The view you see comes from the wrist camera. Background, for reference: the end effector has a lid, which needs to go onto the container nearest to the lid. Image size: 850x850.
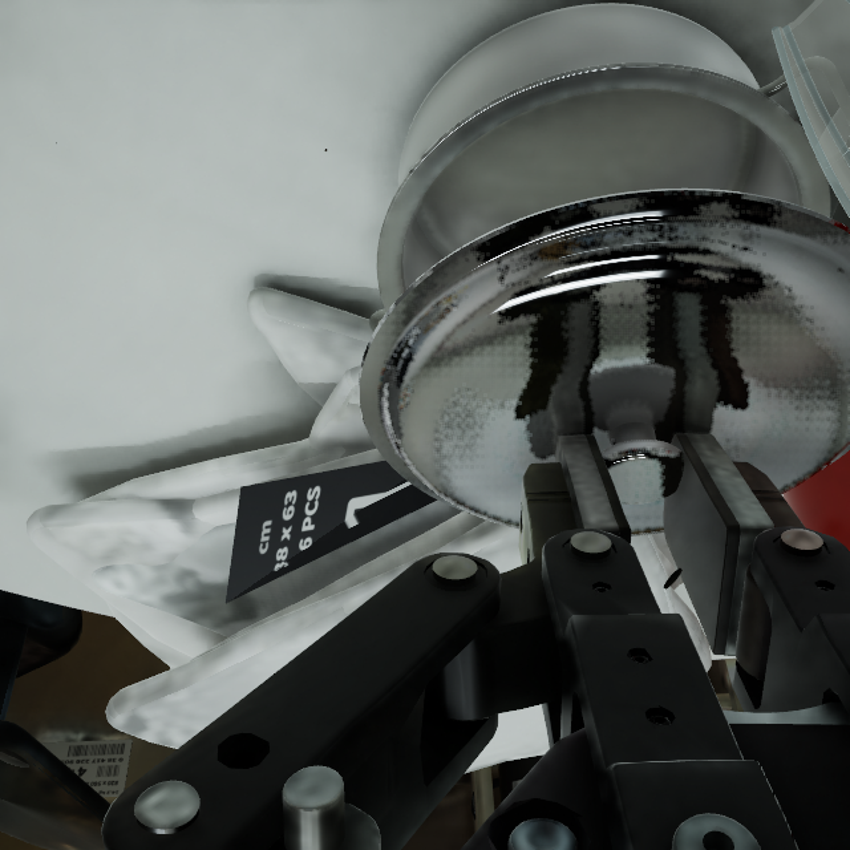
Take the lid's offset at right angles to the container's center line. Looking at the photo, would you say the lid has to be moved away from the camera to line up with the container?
Yes
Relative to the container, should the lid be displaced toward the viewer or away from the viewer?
Away from the viewer
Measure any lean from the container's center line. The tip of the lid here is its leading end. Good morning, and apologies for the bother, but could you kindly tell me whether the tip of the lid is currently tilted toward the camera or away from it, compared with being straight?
Toward
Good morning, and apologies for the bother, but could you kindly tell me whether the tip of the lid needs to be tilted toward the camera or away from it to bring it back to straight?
Away
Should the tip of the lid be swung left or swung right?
It should be swung left.
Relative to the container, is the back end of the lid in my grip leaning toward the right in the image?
No
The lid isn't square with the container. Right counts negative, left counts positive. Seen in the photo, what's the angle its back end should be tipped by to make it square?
-3°
